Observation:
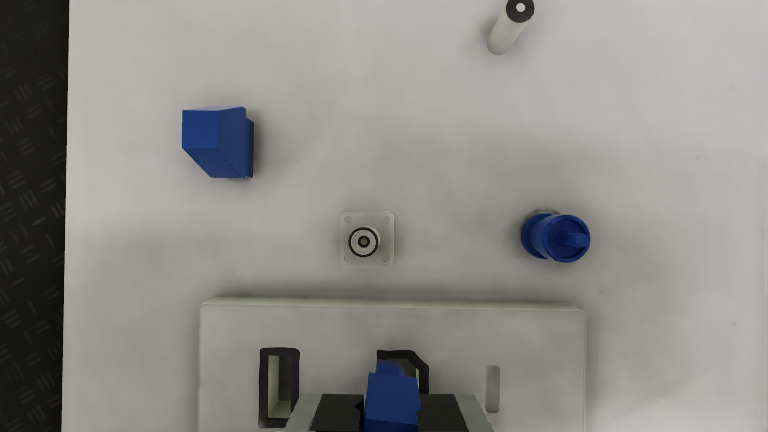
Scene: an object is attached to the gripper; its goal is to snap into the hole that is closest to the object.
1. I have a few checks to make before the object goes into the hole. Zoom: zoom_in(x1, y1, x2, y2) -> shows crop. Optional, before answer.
zoom_in(310, 262, 480, 432)
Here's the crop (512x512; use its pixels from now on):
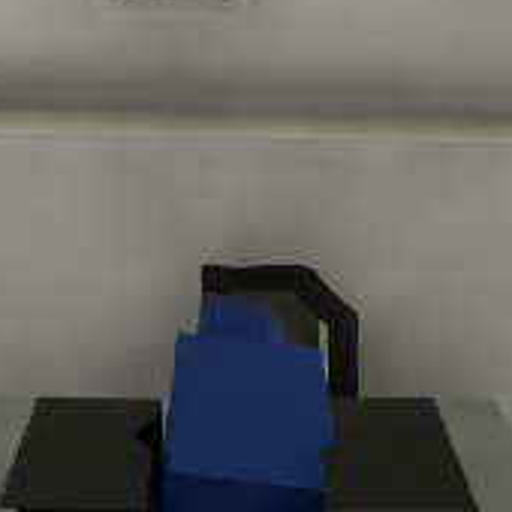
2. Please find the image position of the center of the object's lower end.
(233, 379)
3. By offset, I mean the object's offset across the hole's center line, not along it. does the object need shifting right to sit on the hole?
yes
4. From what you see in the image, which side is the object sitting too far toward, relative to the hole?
The left
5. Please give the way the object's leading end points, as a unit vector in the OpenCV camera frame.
[0.00, -0.13, 0.99]
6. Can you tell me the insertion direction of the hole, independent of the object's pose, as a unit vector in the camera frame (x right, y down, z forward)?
[0.02, 0.01, 1.00]
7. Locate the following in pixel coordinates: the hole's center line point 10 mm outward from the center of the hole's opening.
(281, 440)
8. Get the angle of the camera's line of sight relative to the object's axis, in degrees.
34 deg
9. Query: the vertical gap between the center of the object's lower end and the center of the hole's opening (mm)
6.9 mm
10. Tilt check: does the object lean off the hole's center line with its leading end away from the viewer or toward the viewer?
toward
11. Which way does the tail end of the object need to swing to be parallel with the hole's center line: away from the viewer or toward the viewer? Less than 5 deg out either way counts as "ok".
toward
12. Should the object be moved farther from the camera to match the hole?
Yes
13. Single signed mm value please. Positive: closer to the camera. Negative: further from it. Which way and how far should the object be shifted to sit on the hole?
-3.9
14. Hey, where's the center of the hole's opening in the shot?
(277, 383)
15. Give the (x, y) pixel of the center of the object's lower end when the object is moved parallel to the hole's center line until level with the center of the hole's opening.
(233, 344)
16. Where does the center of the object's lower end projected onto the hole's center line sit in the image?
(280, 421)
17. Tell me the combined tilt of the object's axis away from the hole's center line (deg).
8 deg
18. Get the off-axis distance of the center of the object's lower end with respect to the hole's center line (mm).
5.8 mm
